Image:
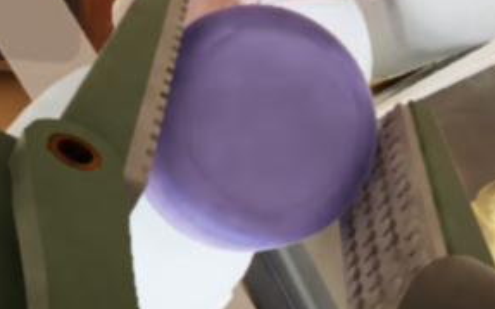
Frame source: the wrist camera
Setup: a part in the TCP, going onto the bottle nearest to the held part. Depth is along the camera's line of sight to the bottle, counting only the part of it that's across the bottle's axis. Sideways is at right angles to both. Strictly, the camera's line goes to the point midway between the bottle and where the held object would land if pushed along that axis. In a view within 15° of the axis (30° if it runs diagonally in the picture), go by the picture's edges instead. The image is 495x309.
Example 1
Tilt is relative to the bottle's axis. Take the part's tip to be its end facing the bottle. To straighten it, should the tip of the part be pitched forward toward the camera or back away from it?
The tip should be pitched forward toward the camera.
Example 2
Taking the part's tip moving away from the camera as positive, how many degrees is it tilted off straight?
7°
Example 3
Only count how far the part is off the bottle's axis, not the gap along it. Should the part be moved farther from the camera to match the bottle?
Yes
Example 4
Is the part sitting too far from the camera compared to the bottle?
No
